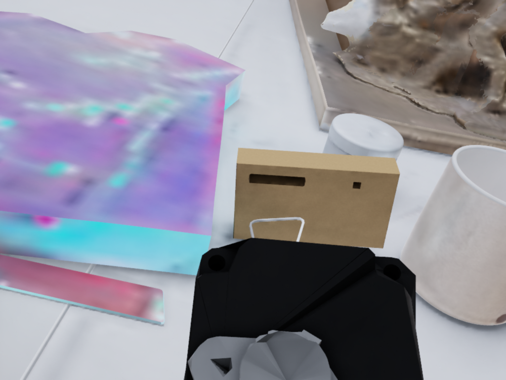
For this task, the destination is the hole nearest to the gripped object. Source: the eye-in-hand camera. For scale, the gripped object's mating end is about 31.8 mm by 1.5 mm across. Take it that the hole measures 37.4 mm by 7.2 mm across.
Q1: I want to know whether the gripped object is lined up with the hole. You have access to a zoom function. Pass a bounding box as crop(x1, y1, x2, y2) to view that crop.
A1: crop(240, 140, 360, 260)
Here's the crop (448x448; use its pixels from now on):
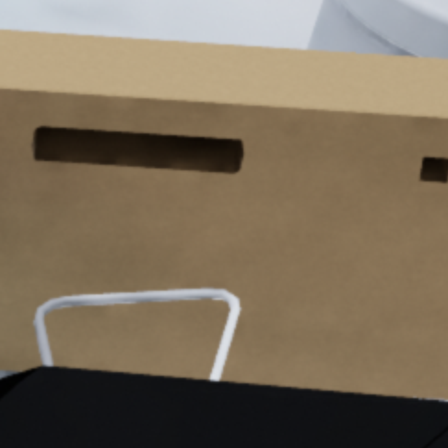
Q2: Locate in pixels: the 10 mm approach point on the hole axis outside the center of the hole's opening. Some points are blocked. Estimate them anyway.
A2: (137, 180)
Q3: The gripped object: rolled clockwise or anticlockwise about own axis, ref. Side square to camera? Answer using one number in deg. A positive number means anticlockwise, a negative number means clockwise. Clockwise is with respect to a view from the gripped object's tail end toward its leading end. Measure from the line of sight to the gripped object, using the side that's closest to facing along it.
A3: +6.7
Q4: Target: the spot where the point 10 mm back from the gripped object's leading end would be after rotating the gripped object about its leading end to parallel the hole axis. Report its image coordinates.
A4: (137, 333)
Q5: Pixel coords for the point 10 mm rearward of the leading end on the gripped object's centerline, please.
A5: (136, 331)
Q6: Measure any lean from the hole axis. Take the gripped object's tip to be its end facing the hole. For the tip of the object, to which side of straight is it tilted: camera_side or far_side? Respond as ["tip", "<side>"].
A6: ["tip", "far_side"]
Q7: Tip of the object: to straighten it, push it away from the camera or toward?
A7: Toward
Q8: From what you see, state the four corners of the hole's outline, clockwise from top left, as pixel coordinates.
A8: (33, 125), (245, 139), (241, 174), (31, 160)
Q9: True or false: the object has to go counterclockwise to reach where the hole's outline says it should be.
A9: False.
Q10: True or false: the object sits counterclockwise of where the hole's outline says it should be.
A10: True.
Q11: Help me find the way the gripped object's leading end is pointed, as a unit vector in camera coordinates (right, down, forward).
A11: [0.06, -0.51, 0.86]
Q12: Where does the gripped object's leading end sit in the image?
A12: (137, 294)
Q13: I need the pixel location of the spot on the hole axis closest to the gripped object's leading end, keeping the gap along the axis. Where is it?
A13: (137, 323)
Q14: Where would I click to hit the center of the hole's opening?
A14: (137, 150)
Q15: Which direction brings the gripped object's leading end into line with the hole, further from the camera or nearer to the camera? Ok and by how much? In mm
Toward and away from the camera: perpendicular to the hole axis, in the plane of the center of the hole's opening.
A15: 6 mm further
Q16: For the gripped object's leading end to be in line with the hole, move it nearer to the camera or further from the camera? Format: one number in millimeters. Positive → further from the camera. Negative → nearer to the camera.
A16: +6
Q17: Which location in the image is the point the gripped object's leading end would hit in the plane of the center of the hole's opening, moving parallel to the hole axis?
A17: (137, 122)
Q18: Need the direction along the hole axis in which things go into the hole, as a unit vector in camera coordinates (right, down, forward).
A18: [0.04, -0.55, 0.84]
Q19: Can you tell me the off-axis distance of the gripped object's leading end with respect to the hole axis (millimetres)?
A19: 6
